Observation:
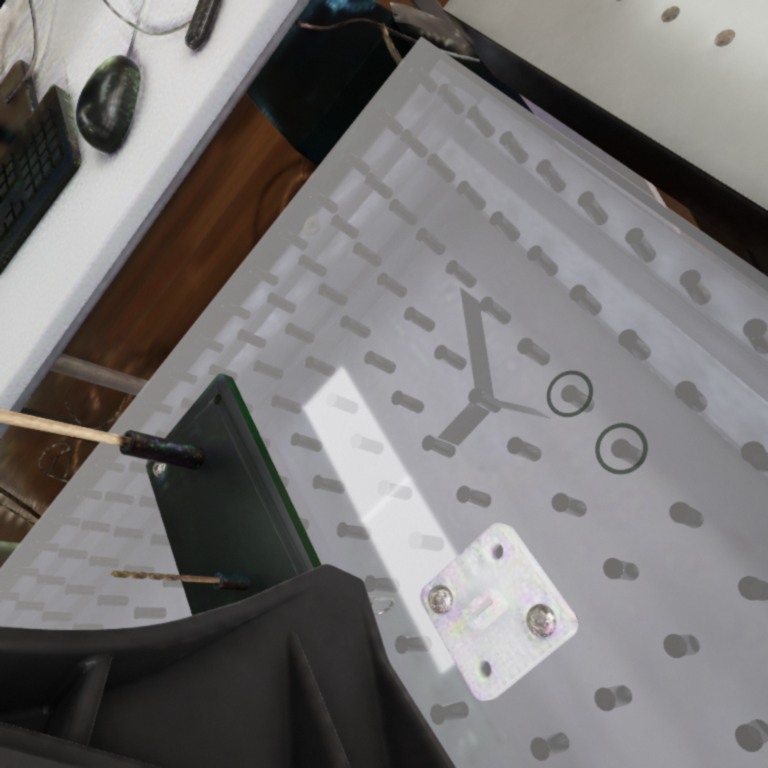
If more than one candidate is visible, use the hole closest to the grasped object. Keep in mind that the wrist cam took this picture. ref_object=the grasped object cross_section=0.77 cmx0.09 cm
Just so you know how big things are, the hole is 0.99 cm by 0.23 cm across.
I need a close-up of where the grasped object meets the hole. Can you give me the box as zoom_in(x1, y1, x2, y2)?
zoom_in(320, 510, 530, 720)
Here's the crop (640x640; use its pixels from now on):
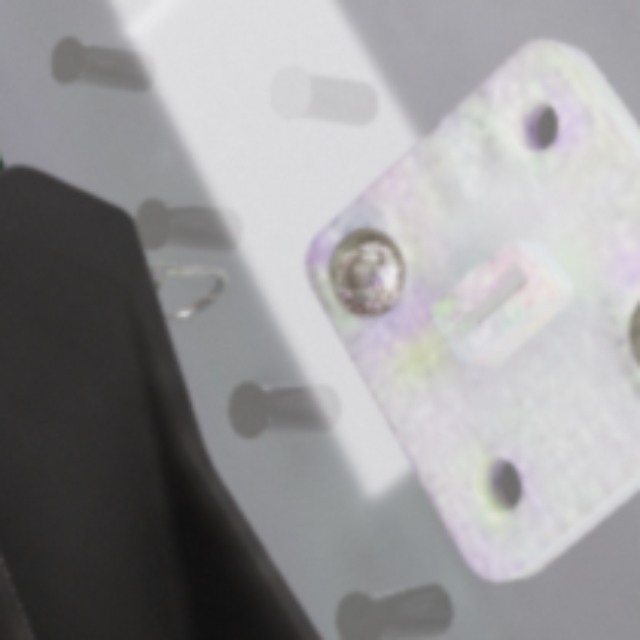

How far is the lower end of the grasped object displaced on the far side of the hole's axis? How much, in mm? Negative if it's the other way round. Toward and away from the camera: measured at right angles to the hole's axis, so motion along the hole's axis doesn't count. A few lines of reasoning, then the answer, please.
Leading end at (217, 295), hole at (486, 301)
Gap along the axis ≈ 37.3 mm
Pushed straight in, it lands at (438, 303)
Its miss has a component of 48.5 px away from the camera
Scale that way ≈ 8.69 px/mm
Offset = 48.5 / 8.69 = 5.6 mm
So: 5.6

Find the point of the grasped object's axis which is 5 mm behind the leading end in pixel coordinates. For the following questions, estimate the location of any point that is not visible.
(177, 294)

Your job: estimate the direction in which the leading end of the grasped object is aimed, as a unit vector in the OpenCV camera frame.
[0.68, 0.26, 0.68]
